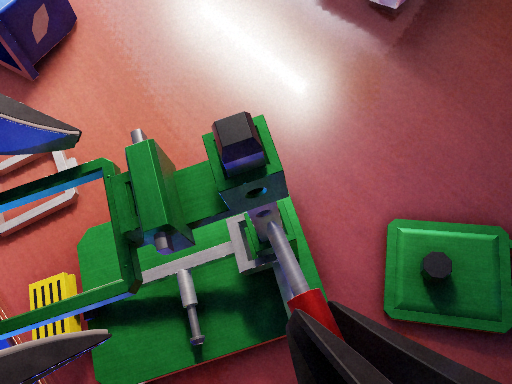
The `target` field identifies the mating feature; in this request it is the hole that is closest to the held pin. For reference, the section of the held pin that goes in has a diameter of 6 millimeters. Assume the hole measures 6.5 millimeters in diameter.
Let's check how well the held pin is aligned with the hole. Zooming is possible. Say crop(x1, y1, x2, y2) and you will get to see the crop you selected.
crop(200, 150, 360, 310)
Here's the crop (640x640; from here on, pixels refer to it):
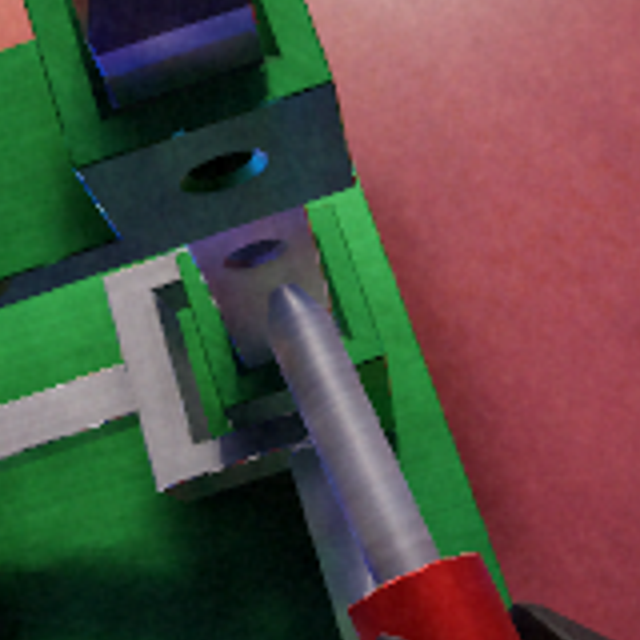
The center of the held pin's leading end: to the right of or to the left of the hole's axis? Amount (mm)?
1.7 mm right
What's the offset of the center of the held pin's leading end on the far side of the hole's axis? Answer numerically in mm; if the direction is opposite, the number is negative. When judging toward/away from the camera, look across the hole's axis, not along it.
1.3
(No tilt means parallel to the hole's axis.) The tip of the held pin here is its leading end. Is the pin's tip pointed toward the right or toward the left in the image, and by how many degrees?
Toward the left, 5°
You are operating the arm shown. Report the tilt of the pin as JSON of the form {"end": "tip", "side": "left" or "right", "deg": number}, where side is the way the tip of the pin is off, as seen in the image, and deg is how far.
{"end": "tip", "side": "left", "deg": 5}
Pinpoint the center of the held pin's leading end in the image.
(281, 288)
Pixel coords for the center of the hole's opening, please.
(222, 170)
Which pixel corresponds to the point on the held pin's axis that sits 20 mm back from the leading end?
(370, 487)
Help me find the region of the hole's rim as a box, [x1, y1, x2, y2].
[187, 153, 258, 187]
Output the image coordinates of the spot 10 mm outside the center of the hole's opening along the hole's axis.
(254, 268)
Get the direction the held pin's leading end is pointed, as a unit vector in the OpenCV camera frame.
[-0.37, -0.83, 0.43]
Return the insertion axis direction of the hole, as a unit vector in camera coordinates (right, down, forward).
[-0.29, -0.88, 0.36]
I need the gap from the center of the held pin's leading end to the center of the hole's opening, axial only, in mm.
12.3
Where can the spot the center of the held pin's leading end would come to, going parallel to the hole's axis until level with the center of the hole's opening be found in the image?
(241, 169)
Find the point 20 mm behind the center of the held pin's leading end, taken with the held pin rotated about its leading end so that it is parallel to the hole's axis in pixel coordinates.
(352, 498)
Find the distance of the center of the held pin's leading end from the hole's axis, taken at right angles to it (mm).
2.2
